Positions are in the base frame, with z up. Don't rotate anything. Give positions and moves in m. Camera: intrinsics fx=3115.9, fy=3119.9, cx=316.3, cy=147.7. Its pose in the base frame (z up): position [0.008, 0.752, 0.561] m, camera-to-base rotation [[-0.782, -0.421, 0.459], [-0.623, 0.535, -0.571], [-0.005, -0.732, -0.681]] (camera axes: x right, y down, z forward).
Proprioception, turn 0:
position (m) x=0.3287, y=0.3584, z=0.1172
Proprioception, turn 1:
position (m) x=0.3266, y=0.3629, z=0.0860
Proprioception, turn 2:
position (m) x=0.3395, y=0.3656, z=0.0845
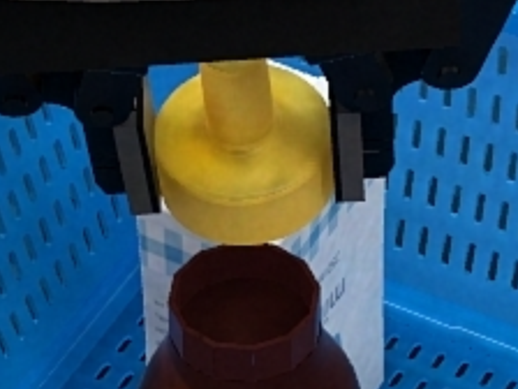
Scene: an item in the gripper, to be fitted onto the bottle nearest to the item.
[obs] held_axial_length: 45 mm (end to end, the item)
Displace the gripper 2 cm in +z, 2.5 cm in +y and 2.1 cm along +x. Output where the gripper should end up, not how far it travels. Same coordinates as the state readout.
x=0.3605, y=0.3906, z=0.1045
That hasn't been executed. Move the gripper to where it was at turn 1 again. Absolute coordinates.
x=0.3266, y=0.3629, z=0.0860
